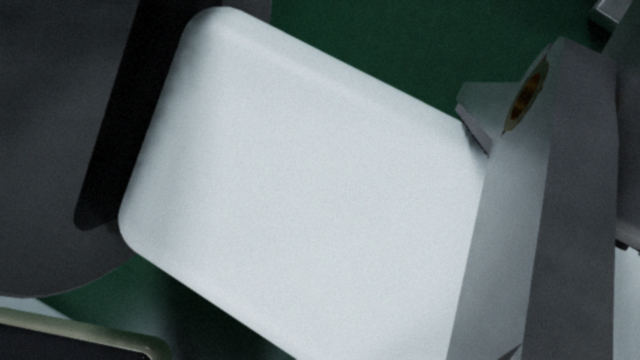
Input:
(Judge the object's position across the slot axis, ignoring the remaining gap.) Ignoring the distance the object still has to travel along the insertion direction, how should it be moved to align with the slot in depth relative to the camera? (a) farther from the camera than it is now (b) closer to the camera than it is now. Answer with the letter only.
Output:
b
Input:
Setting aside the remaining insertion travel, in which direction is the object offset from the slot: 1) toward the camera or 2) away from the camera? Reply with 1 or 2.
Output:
2
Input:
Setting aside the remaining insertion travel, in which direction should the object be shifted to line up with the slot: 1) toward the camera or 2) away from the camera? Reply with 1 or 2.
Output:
1
